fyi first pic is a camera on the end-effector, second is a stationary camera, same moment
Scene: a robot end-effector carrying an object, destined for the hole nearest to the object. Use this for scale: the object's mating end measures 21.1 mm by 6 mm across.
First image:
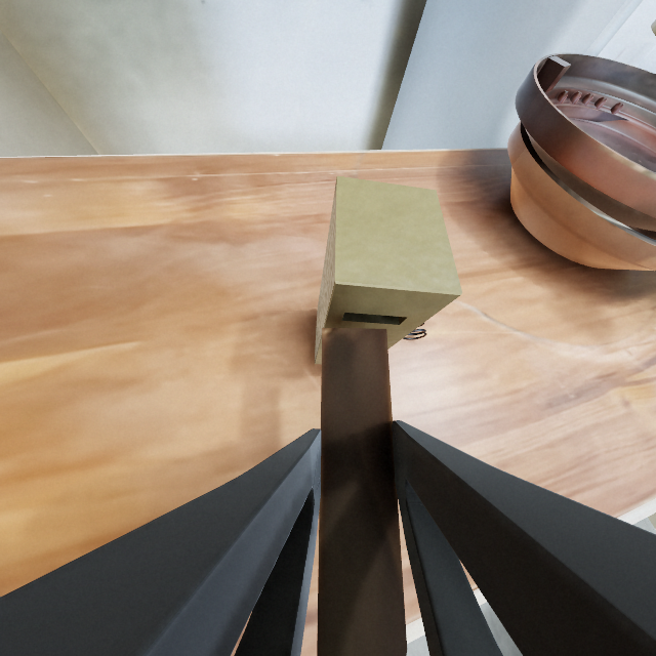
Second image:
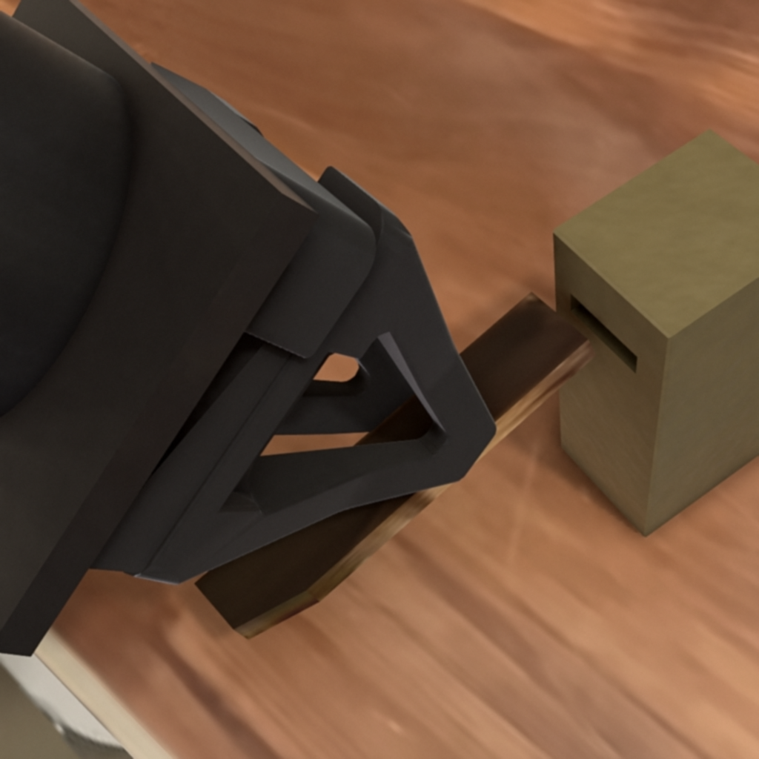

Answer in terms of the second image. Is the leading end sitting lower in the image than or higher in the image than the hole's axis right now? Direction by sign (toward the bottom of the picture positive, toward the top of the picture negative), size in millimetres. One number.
-6.7
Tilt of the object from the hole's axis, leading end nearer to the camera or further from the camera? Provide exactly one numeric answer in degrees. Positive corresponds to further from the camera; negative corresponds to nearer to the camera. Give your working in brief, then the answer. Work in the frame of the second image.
If it were straight, the object would be seen about 69° from end-on
It's seen about 78° from end-on
Its tail end leans 78 - 69 = 9° further from the camera, so its leading end points nearer to the camera
So: -9
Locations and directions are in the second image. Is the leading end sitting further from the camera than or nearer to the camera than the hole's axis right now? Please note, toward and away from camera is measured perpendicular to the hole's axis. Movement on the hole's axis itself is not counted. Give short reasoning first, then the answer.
The second image: leading end at (564, 321), hole at (602, 332)
The first image: leading end at (353, 329), hole at (373, 318)
Let g be the gap along the axis, d the offset away from the second image's camera, and s the offset downward in the second image
s ≈ -6.7 mm
In the second image it looks 5.4 mm out along the axis: 0.93 g + 0.37 d + 0.01 s = 5.4
In the first image it looks -6.8 mm across the axis (right is positive): -0.74 d + 0.67 s = -6.8
Solving: g = 4.6 mm, d = 3.1 mm
So: Further
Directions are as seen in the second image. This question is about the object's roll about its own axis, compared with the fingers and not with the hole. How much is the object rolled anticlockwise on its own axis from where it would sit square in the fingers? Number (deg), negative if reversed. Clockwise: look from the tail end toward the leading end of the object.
-1
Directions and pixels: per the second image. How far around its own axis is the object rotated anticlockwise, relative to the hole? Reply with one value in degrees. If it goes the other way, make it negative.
12
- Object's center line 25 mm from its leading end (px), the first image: (355, 407)
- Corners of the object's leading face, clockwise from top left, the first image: (322, 327), (386, 327), (383, 330), (324, 331)
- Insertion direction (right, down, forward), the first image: [0.03, -0.92, 0.38]
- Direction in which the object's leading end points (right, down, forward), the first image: [0.01, -0.98, 0.20]
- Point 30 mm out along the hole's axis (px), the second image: (491, 408)
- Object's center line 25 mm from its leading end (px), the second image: (478, 396)
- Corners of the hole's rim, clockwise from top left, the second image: (570, 292), (637, 356), (636, 374), (570, 310)
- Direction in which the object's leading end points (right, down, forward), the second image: [0.76, -0.65, 0.04]
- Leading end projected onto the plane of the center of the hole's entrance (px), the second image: (580, 310)
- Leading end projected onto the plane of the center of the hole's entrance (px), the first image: (353, 316)
